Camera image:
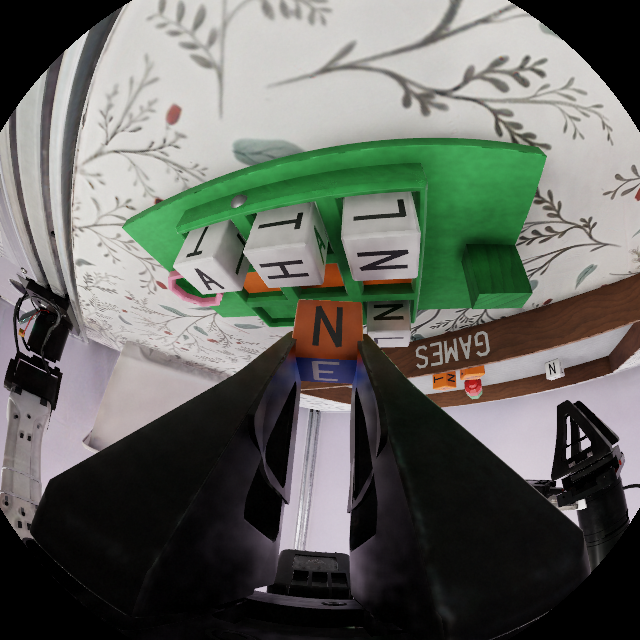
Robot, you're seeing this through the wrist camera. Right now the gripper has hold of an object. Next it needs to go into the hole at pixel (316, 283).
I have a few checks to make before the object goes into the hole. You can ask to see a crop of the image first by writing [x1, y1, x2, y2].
[230, 160, 480, 410]
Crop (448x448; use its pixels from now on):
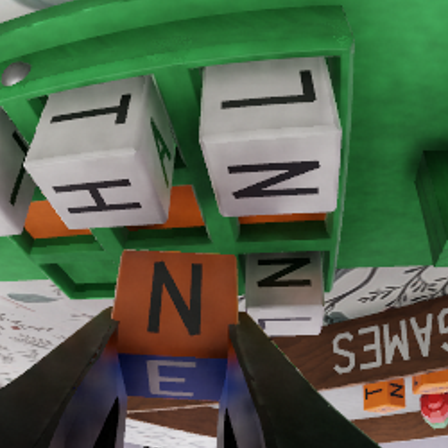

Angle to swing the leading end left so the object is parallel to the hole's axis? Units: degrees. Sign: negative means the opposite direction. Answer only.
-1

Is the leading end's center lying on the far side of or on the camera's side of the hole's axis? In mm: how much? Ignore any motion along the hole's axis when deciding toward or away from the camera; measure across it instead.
camera's side, 12.5 mm

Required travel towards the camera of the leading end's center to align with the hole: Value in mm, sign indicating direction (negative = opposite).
-12.5

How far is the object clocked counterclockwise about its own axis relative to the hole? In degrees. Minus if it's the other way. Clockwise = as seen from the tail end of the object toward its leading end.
-13

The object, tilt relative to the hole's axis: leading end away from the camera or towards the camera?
away

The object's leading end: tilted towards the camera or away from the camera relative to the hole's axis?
away

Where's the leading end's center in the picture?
(178, 282)

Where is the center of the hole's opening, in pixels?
(154, 220)

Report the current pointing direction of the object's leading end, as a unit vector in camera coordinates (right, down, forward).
[0.07, -0.82, 0.57]

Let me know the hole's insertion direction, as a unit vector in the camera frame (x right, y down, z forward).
[0.10, -0.90, 0.43]

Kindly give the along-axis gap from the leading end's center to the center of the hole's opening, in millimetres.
21.5 mm

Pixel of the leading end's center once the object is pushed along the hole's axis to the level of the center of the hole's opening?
(186, 191)

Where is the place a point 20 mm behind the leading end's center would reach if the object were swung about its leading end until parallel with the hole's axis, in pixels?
(169, 385)
